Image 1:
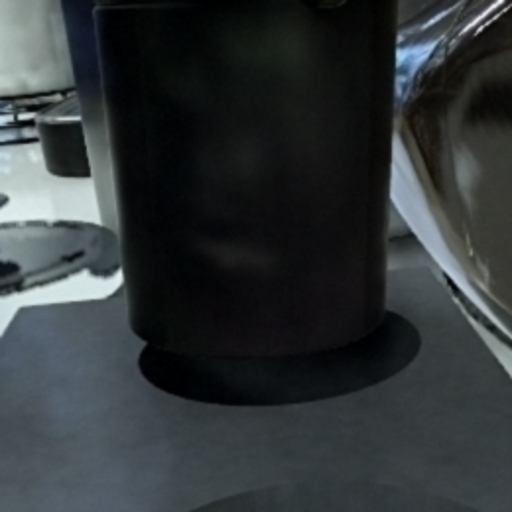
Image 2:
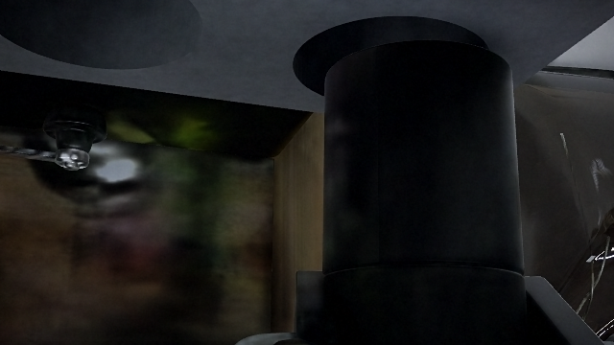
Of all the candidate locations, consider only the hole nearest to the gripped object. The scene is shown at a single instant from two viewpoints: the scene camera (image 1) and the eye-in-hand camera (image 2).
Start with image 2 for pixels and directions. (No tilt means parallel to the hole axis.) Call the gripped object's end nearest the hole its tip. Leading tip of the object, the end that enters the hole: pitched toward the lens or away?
Toward the lens

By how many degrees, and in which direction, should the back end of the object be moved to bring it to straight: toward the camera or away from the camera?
3°, toward the camera

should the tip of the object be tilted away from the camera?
yes

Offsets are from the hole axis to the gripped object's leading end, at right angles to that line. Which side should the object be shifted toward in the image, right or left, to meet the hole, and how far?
Left, 6 mm
